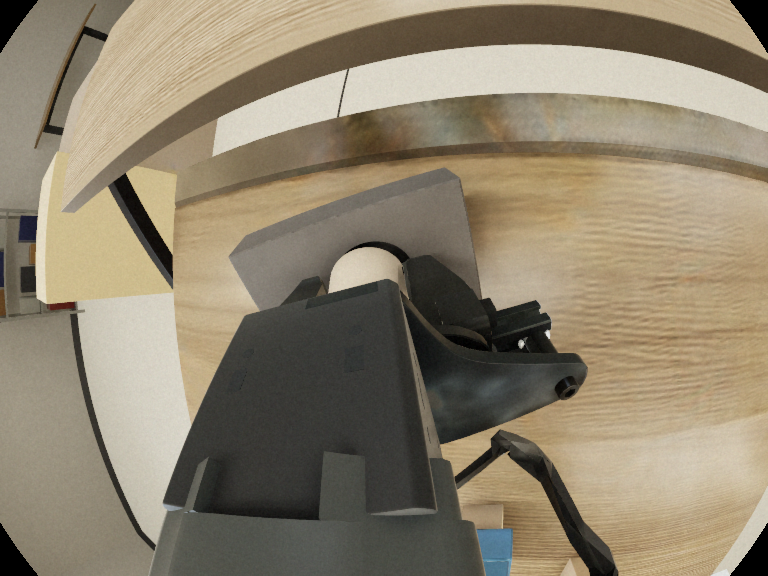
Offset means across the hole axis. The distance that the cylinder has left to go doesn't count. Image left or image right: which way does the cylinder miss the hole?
Image left
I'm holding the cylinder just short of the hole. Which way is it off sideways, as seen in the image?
Left.
